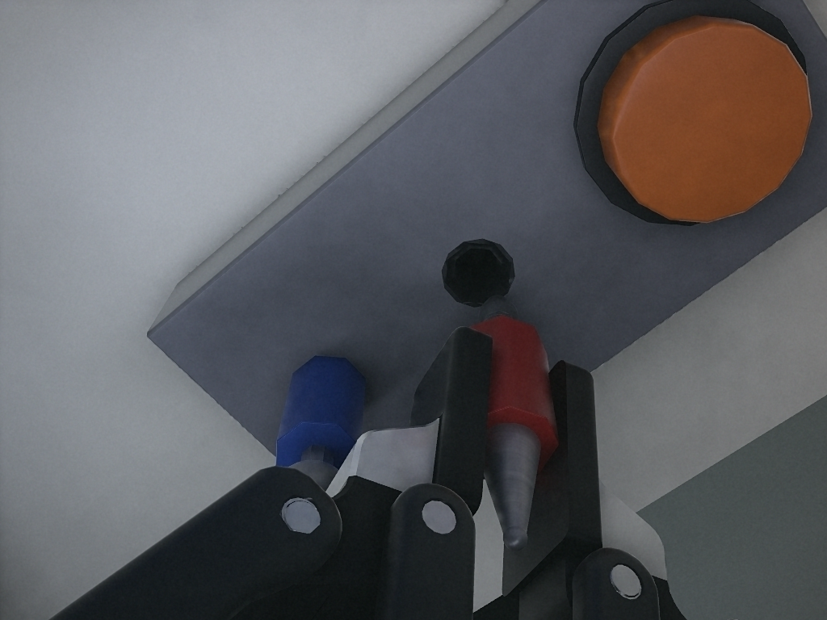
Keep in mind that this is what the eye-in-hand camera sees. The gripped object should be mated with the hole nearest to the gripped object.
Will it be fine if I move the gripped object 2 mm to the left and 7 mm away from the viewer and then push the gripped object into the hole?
Not yet. That move goes the wrong way. Swing the gripped object's back end 5 degrees to the right and 7 degrees toward the viewer, pivoting on its leading end. Move the gripped object 2 mm to the left and 7 mm toward the viewer. Then guide it straight in.
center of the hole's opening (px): [478, 273]
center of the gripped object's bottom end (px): [497, 304]
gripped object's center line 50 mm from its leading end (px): [509, 464]
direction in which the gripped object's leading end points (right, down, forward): [0.04, -0.52, 0.86]
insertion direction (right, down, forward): [-0.01, -0.40, 0.92]
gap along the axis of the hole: 3 mm
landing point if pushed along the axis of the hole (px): [495, 298]
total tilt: 8 degrees
